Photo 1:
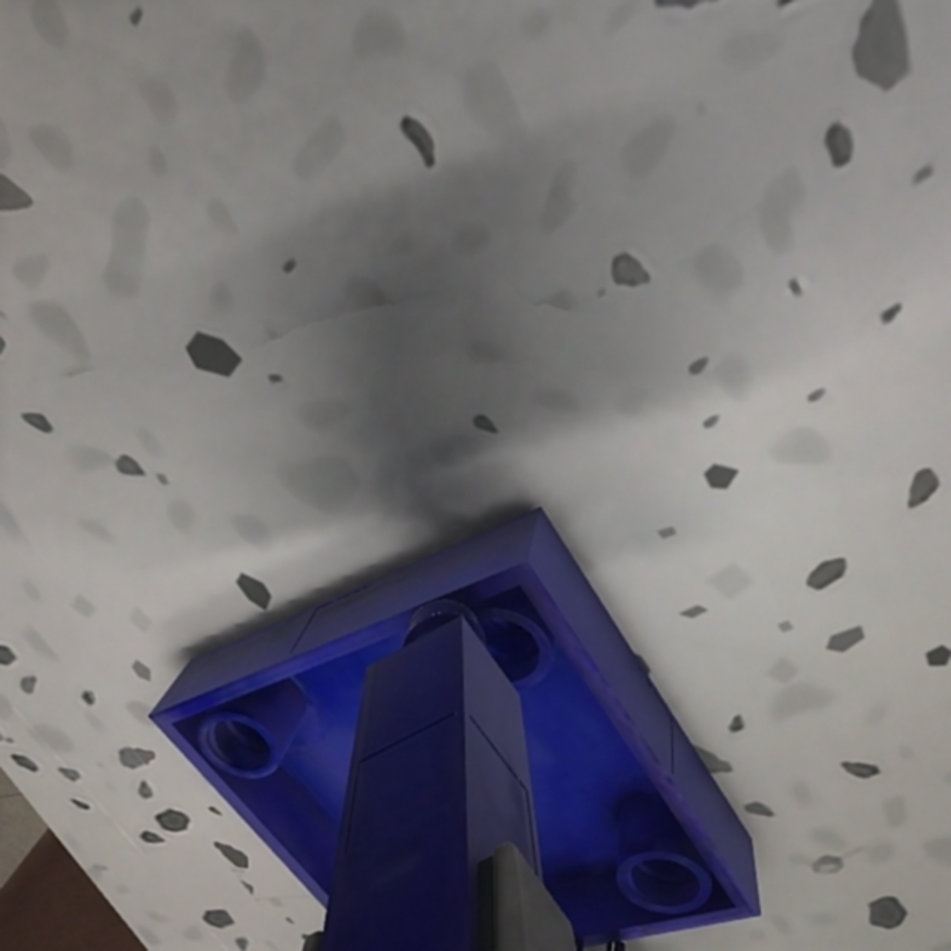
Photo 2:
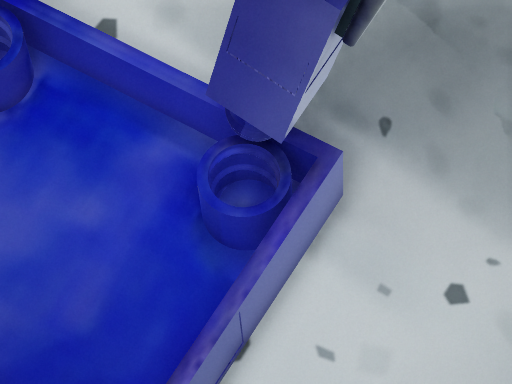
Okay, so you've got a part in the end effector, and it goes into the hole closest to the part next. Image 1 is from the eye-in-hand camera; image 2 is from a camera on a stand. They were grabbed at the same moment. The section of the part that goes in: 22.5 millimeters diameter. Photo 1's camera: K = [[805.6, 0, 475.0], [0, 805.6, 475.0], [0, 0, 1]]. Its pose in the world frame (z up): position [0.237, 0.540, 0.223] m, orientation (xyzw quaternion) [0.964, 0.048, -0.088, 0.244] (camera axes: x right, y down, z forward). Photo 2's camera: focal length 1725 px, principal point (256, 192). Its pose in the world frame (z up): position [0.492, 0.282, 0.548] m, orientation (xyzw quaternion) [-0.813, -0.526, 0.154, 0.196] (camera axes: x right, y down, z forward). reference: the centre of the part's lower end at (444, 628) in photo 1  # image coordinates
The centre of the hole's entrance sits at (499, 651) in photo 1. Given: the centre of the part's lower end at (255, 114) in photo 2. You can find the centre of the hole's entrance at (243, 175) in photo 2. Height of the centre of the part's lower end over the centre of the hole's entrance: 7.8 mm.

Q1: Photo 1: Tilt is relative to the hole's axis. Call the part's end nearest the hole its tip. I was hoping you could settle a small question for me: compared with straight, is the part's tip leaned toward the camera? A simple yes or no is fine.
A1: No
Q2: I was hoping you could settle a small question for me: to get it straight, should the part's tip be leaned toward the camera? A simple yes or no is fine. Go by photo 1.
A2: Yes
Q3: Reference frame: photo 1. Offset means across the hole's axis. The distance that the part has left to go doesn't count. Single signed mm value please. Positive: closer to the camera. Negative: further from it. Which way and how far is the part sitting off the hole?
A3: 8.6
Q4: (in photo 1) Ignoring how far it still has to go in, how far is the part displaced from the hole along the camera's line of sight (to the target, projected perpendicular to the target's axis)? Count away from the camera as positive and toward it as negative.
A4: -8.6 mm
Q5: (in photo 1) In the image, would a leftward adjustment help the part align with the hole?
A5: No
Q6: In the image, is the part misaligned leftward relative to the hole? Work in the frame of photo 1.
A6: Yes
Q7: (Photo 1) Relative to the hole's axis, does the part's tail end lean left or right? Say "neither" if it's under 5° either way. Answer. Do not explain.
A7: Right
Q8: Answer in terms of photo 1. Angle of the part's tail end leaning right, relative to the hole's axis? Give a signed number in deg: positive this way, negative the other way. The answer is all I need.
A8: +11
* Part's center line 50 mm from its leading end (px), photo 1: (442, 743)
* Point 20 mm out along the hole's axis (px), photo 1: (487, 696)
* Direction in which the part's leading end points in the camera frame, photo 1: [-0.03, -0.38, 0.93]
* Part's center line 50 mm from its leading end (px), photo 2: (278, 54)
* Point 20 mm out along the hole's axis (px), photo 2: (240, 145)
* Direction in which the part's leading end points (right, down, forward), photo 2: [-0.15, 0.34, 0.93]
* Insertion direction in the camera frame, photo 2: [0.04, 0.48, 0.88]
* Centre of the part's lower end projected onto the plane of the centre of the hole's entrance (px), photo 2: (256, 126)
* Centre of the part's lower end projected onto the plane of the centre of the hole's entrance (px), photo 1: (449, 612)
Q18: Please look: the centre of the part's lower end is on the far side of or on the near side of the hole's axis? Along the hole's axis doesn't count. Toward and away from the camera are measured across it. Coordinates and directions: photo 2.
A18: Far side
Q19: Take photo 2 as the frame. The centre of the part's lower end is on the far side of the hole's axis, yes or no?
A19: Yes
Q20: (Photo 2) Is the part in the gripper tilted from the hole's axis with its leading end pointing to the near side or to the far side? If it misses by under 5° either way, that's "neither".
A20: Far side
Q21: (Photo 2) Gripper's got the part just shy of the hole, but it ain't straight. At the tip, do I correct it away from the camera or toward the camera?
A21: Toward
